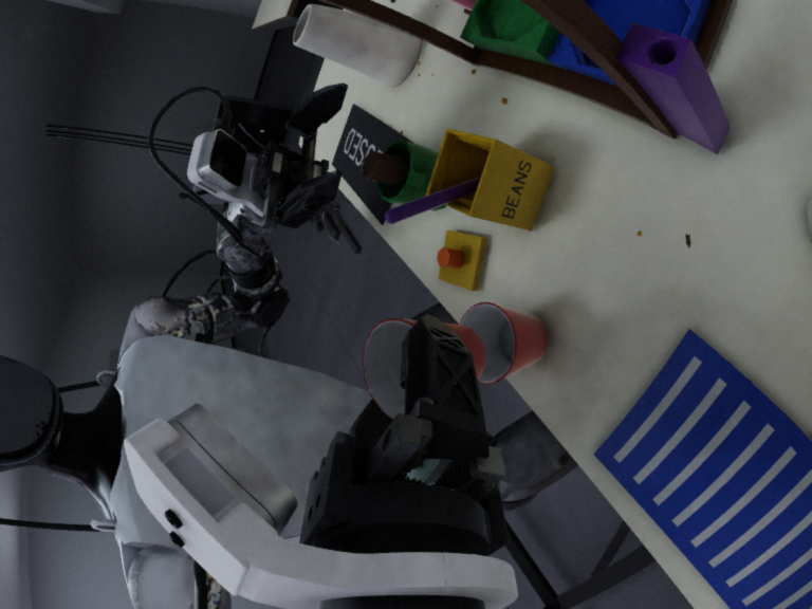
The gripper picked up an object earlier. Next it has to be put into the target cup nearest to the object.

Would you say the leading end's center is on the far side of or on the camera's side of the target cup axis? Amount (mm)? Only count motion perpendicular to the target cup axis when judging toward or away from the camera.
camera's side, 11.4 mm
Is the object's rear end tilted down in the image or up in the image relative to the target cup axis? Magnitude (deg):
down, 7°
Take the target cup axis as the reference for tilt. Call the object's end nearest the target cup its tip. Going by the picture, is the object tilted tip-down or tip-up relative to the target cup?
tip-up
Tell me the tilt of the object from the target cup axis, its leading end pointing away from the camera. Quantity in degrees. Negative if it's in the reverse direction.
10
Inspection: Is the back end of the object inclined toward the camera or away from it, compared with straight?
The back end is inclined 10° toward the camera.
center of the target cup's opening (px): (484, 343)
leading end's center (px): (460, 354)
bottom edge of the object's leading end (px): (465, 384)
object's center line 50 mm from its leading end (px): (398, 374)
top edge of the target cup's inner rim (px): (480, 305)
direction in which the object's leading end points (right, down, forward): [0.69, -0.09, 0.71]
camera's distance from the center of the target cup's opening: 25.2 cm
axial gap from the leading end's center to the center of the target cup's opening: 33.1 mm
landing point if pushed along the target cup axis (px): (498, 350)
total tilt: 12°
